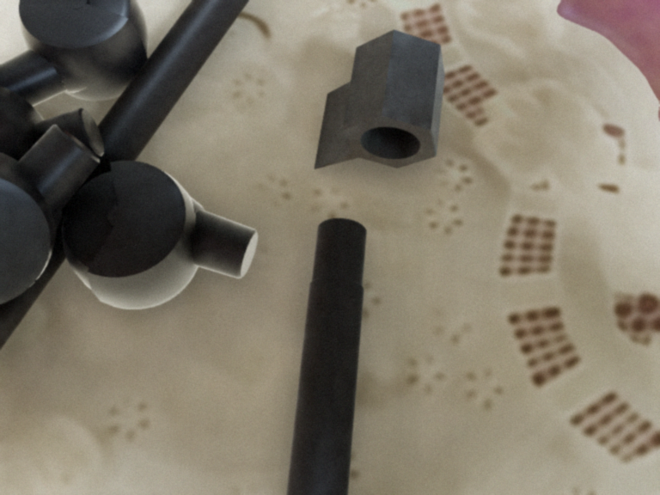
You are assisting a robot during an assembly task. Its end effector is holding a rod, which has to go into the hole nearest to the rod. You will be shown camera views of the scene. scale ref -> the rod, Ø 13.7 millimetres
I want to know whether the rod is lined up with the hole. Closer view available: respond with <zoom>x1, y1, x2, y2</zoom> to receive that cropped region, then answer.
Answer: <zoom>240, 70, 600, 430</zoom>
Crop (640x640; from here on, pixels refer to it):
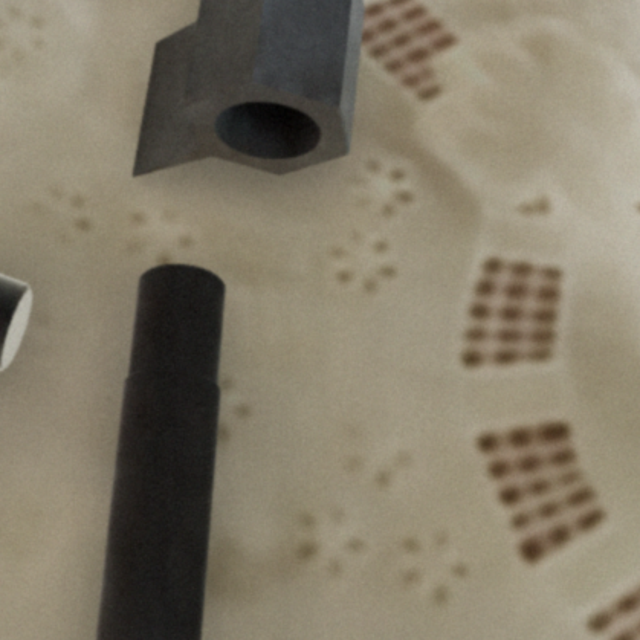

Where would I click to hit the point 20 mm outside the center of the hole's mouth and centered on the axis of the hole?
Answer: (251, 251)

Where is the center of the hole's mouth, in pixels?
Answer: (267, 131)

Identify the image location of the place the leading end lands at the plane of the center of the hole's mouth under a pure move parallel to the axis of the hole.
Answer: (204, 138)

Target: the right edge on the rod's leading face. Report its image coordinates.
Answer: (225, 285)

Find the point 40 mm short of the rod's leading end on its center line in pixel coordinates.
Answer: (156, 551)

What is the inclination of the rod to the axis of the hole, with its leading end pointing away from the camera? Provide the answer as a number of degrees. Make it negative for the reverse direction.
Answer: 1

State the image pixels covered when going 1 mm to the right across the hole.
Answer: 6.7

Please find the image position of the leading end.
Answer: (182, 281)

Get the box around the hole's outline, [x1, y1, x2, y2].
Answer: [214, 102, 320, 158]

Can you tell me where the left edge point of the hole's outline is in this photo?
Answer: (213, 124)

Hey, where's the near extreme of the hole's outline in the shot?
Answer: (272, 102)

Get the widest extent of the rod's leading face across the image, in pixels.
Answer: 88 px

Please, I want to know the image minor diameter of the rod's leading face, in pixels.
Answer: 37 px

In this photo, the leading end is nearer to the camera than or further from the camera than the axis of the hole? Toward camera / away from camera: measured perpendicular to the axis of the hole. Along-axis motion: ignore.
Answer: Further
